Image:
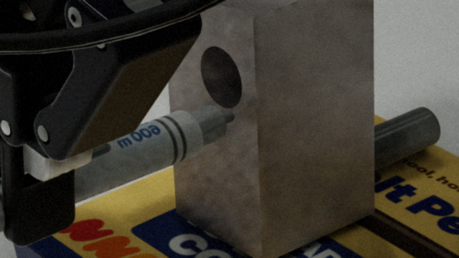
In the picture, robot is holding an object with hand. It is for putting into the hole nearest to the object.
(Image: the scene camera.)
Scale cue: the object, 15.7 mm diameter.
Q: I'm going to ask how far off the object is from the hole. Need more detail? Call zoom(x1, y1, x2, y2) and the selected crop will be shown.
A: zoom(70, 0, 300, 230)
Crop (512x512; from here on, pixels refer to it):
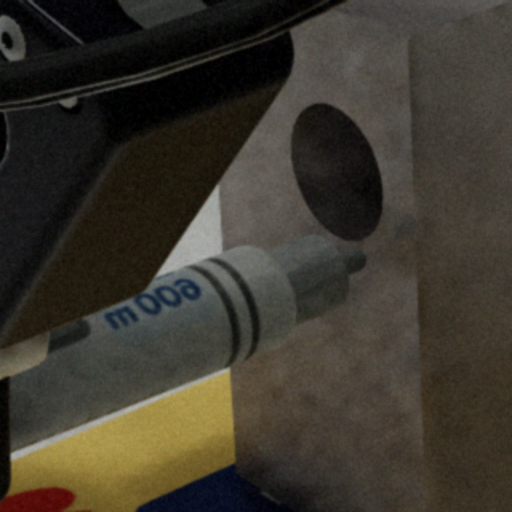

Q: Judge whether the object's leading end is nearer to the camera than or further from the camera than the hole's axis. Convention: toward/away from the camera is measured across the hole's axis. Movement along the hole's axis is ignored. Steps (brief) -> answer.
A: Leading end at x=363, y=256, hole at x=336, y=172
Gap along the axis ≈ 1.6 mm
Pushed straight in, it lands at x=372, y=253
Its miss has a component of 4.4 px nearer to the camera
Scale that way ≈ 3.87 px/mm
Offset = 4.4 / 3.87 = 1.1 mm
So: Nearer

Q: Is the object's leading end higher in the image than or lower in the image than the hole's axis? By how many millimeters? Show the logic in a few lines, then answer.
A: Leading end at x=363, y=256, hole at x=336, y=172
Gap along the axis ≈ 1.6 mm
Pushed straight in, it lands at x=372, y=253
Its miss has a component of 88.4 px toward the bottom of the picture
Scale that way ≈ 6.78 px/mm
Offset = 88.4 / 6.78 = 13.0 mm
So: Lower, 13.0 mm

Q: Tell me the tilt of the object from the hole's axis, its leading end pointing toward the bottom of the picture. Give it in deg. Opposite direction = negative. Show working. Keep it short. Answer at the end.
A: Leading end at x=363, y=256
50 mm back along its center line: x=92, y=360
If it were straight, that would be at x=89, y=364
The difference has a component of 2.6 px toward the top of the picture
At about 7.16 px/mm, that's 2.6 / 7.16 = 0.4 mm
Its back end leans asin(0.4 / 50) = 0° that way
So: 0

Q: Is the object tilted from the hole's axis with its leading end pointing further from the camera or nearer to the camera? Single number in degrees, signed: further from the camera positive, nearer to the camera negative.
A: 2

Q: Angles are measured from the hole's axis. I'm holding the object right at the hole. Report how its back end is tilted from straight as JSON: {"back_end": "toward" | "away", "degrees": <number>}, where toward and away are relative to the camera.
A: {"back_end": "toward", "degrees": 2}
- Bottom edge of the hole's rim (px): x=362, y=240
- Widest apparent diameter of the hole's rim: 145 px
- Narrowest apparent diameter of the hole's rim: 82 px
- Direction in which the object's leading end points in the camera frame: [0.76, -0.29, 0.58]
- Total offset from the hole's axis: 13.1 mm
